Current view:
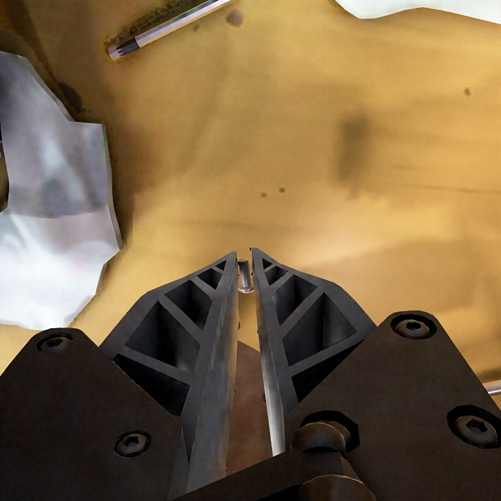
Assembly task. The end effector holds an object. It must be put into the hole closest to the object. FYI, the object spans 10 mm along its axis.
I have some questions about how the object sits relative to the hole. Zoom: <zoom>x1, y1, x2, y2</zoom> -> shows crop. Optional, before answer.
<zoom>150, 200, 400, 450</zoom>
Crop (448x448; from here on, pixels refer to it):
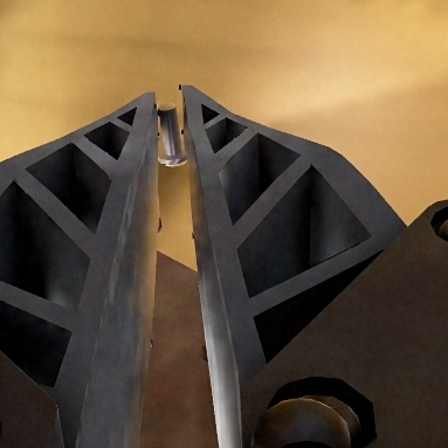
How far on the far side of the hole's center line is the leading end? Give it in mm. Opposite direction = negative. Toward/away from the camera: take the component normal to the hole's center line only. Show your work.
Leading end at (175, 162), hole at (219, 351)
Gap along the axis ≈ 27.6 mm
Pushed straight in, it lands at (197, 320)
Its miss has a component of 33.7 px away from the camera
Scale that way ≈ 3.43 px/mm
Offset = 33.7 / 3.43 = 9.8 mm
Answer: 9.8
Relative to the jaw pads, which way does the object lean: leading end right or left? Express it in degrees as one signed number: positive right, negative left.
5
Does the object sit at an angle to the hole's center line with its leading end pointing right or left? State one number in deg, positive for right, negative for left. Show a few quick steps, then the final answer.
Leading end at (175, 162)
10 mm back along its center line: (166, 103)
If it were straight, that would be at (167, 101)
The difference has a component of 0.8 px left
At about 6.58 px/mm, that's 0.8 / 6.58 = 0.1 mm
Its tail end leans asin(0.1 / 10) = 1° that way, so its leading end points right
Answer: 1
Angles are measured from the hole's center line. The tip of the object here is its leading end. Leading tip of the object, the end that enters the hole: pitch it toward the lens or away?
Toward the lens
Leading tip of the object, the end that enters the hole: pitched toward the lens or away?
Away
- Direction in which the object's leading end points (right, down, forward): [0.14, 0.93, 0.35]
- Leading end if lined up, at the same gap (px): (197, 182)
